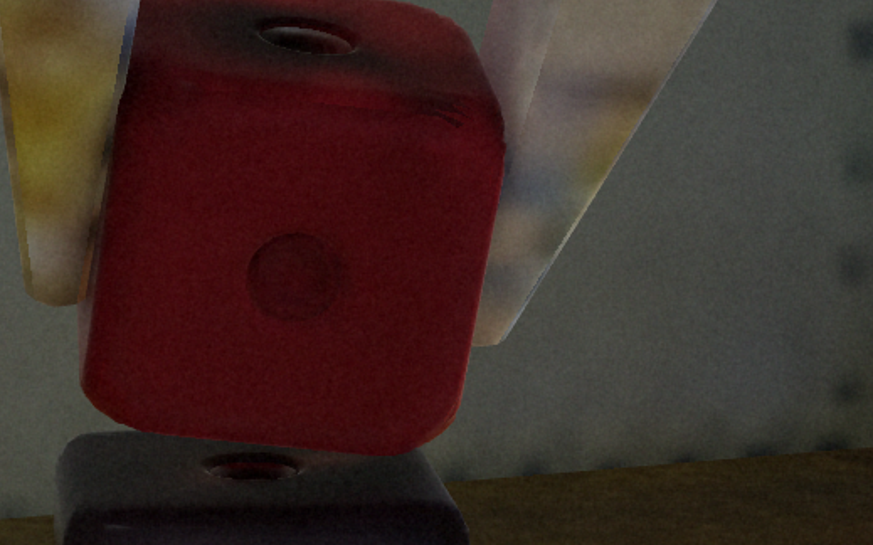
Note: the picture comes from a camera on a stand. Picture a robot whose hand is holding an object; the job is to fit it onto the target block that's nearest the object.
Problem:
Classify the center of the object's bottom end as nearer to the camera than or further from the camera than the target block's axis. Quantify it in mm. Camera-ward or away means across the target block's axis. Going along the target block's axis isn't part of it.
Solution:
further, 2 mm
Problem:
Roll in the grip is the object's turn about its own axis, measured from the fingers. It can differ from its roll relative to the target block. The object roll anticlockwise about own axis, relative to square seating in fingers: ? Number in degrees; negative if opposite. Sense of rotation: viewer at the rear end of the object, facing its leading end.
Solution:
-1
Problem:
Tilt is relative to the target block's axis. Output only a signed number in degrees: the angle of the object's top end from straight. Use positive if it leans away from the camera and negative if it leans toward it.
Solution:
-12
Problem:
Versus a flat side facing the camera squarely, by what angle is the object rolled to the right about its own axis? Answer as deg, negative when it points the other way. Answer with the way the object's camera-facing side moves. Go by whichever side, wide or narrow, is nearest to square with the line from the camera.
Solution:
8
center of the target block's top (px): [250, 462]
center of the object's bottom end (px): [253, 377]
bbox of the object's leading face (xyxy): [75, 291, 448, 472]
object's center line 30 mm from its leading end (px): [302, 67]
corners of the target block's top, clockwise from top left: [60, 427], [405, 416], [461, 502], [73, 515]
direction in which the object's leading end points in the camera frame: [-0.14, 0.91, 0.39]
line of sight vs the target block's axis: 76°
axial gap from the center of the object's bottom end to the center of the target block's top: 8 mm
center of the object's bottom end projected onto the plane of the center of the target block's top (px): [253, 457]
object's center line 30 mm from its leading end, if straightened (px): [250, 50]
